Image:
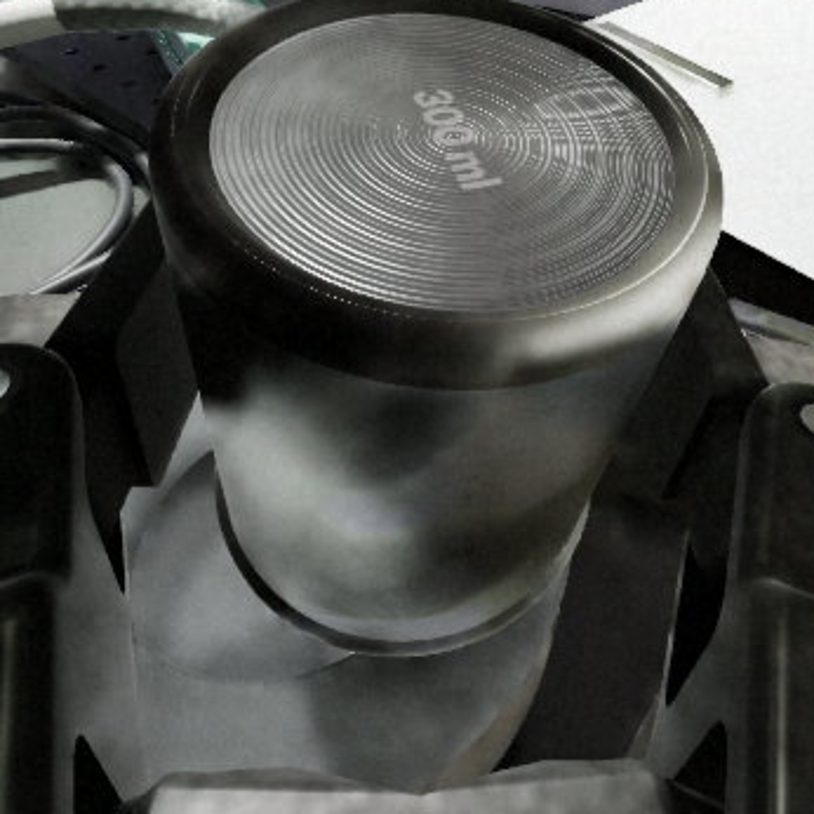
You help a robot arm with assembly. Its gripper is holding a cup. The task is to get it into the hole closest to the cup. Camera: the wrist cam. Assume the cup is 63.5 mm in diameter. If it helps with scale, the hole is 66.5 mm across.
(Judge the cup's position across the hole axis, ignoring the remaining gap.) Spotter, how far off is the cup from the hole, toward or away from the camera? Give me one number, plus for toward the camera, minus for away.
+9.9 mm
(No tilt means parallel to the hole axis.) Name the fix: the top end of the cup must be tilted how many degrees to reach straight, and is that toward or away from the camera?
9.3 degrees away from the camera
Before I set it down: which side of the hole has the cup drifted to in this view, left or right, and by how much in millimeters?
Right, 21.5 millimeters
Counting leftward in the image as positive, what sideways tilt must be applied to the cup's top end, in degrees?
3.0°
